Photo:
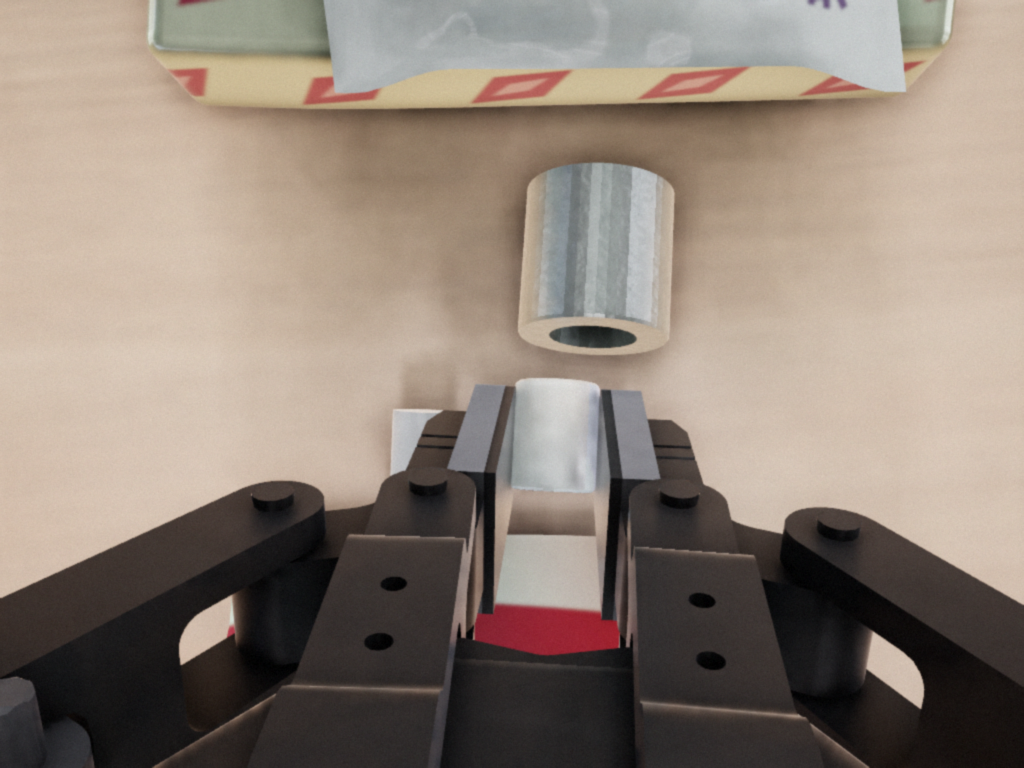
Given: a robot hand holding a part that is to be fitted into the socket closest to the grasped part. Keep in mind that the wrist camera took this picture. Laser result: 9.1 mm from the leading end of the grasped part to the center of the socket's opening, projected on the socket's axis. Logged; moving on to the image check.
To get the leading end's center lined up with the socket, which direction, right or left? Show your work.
Leading end at (557, 382), socket at (592, 337)
Gap along the axis ≈ 9.1 mm
Pushed straight in, it lands at (560, 331)
Its miss has a component of 32.3 px left
Scale that way ≈ 5.72 px/mm
Offset = 32.3 / 5.72 = 5.6 mm
=> Right

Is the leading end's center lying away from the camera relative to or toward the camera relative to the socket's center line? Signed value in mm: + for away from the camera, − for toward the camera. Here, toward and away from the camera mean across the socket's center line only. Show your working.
Leading end at (557, 382), socket at (592, 337)
Gap along the axis ≈ 9.1 mm
Pushed straight in, it lands at (560, 331)
Its miss has a component of 4.4 px toward the camera
Scale that way ≈ 1.46 px/mm
Offset = 4.4 / 1.46 = 3.0 mm
=> -3.0

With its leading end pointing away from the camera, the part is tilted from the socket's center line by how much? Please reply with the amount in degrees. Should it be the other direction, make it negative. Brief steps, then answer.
If it were straight, the part would be seen about 78° from end-on
It's seen about 84° from end-on
Its rear end leans 84 - 78 = 6° away from the camera, so its leading end points toward the camera
=> -6

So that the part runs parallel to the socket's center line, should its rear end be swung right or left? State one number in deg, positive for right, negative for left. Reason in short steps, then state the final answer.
Leading end at (557, 382)
10 mm back along its center line: (554, 440)
If it were straight, that would be at (554, 439)
The difference has a component of 0.5 px right
At about 5.87 px/mm, that's 0.5 / 5.87 = 0.1 mm
Its rear end leans asin(0.1 / 10) = 1° that way, so its leading end points left
=> -1

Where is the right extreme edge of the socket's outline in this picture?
(637, 339)

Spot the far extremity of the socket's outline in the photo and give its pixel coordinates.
(591, 347)

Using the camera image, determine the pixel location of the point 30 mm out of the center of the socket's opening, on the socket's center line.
(583, 507)

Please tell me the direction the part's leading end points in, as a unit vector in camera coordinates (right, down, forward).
[0.05, -0.99, 0.09]
